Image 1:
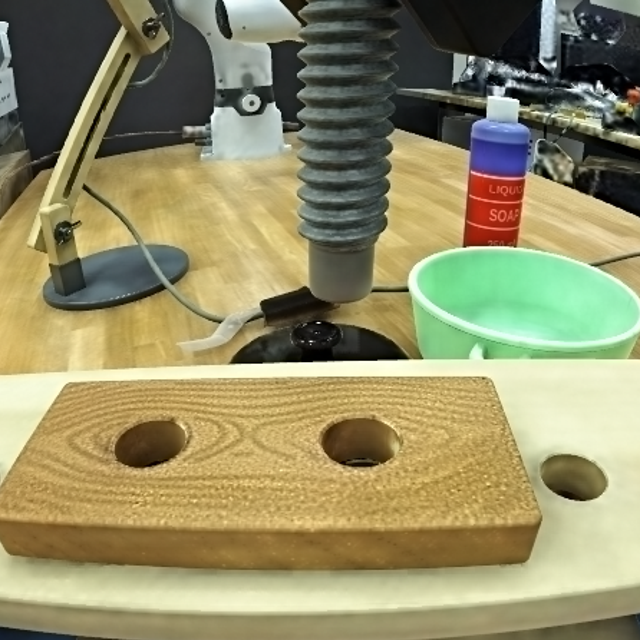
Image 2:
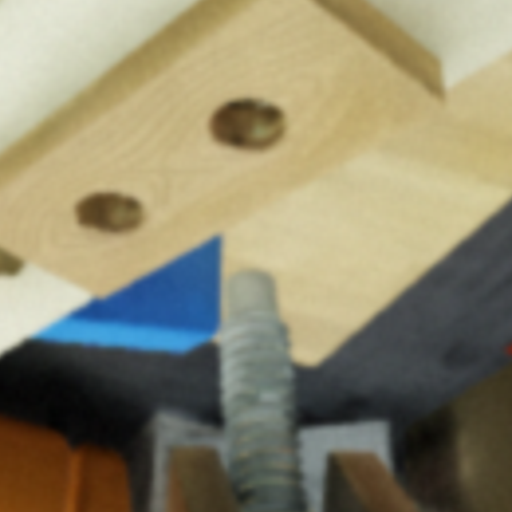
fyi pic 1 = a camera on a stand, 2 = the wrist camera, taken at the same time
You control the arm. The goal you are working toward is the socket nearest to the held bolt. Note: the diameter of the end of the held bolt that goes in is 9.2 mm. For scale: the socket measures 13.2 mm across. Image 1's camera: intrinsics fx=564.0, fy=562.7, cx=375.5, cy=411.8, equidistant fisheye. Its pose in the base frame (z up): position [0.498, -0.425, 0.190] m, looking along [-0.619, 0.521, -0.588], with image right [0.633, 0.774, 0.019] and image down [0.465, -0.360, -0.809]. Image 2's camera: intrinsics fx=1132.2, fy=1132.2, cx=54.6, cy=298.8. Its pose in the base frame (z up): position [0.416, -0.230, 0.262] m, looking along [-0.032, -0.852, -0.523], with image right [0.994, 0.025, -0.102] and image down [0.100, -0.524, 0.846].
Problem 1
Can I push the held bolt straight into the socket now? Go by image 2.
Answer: No. Swing the held bolt's rear end 5° left and 2° to the near side, pivoting on its leading end. Shift the held bolt 4.9 mm to the near side. Then push it straight in.
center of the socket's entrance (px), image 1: [360, 439]
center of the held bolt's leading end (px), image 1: [340, 289]
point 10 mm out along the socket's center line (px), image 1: [361, 389]
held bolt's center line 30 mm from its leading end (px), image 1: [348, 60]
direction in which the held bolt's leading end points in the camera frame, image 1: [-0.05, 0.76, 0.65]
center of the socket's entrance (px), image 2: [247, 126]
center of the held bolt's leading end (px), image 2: [249, 281]
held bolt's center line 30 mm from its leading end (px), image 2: [263, 453]
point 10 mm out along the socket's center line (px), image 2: [247, 172]
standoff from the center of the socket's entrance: 28.6 mm
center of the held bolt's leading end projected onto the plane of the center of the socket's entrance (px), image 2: [251, 144]
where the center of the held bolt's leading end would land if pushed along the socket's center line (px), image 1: [343, 454]

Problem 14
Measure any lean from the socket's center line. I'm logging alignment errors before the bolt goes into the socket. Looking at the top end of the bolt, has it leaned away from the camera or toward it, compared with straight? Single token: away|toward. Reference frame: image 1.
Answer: toward

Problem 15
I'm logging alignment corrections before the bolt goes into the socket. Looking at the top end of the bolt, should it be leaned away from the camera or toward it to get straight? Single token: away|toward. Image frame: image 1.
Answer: away

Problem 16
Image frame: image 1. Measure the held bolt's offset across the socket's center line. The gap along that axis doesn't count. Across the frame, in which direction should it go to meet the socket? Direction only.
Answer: right

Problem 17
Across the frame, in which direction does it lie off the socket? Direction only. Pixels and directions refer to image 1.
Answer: left
